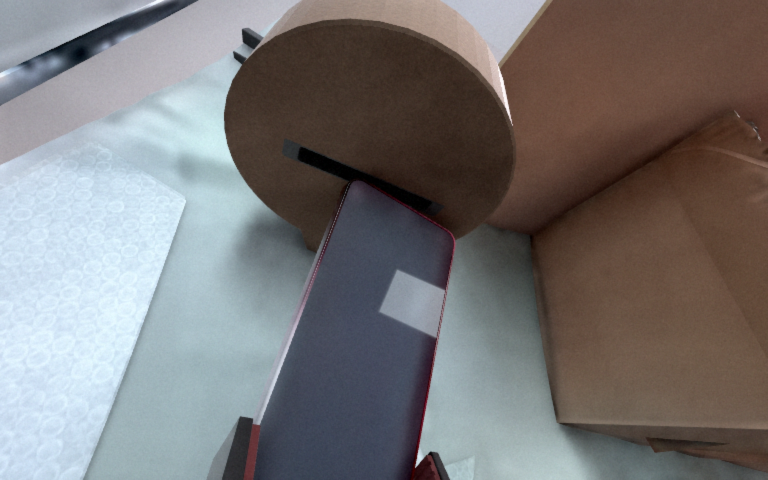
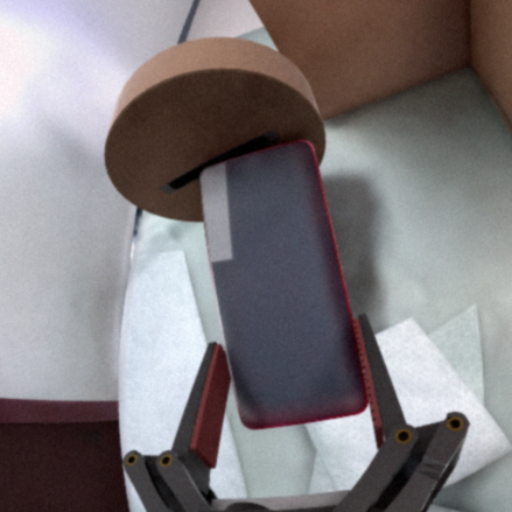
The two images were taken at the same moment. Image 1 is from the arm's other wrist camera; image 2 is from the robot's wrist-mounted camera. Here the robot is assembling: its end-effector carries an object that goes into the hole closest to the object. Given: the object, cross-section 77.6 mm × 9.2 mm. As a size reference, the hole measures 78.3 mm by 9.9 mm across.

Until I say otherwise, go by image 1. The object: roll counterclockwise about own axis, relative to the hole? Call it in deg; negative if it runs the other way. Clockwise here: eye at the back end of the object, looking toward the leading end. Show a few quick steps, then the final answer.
Across its leading end, its midline runs from (354, 178) to (448, 234)
Matched to the hole, that would run from (350, 183) to (455, 231)
So it's rolled about 11° clockwise
Answer: -11
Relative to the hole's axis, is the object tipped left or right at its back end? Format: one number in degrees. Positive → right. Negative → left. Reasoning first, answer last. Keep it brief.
Leading end at (405, 208)
50 mm back along its center line: (383, 289)
If it were straight, that would be at (397, 286)
The difference has a component of 12.2 px left
At about 1.98 px/mm, that's 12.2 / 1.98 = 6.2 mm
Its back end leans asin(6.2 / 50) = 7° that way, so its leading end points right
Answer: -7
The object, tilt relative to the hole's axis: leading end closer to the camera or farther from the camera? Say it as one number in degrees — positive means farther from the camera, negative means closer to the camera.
-10
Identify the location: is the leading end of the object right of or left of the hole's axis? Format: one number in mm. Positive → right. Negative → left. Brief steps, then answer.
Leading end at (405, 208), hole at (367, 181)
Gap along the axis ≈ 3.8 mm
Pushed straight in, it lands at (406, 203)
Its miss has a component of 41.3 px right
Scale that way ≈ 1.74 px/mm
Offset = 41.3 / 1.74 = 23.7 mm
Answer: +23.7
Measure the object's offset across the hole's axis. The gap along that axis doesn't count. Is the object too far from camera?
Yes
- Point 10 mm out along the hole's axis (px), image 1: (364, 195)
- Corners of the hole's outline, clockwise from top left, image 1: (299, 146), (432, 202), (424, 211), (296, 159)
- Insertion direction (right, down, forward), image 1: [0.12, -0.82, 0.56]
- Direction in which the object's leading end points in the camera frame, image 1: [0.26, -0.88, 0.40]
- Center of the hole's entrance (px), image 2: (215, 163)
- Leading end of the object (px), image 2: (254, 155)
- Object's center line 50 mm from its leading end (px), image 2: (266, 224)
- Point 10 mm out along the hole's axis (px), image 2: (216, 174)
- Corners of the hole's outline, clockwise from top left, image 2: (167, 184), (263, 134), (270, 143), (175, 190)
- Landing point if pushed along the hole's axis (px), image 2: (253, 151)
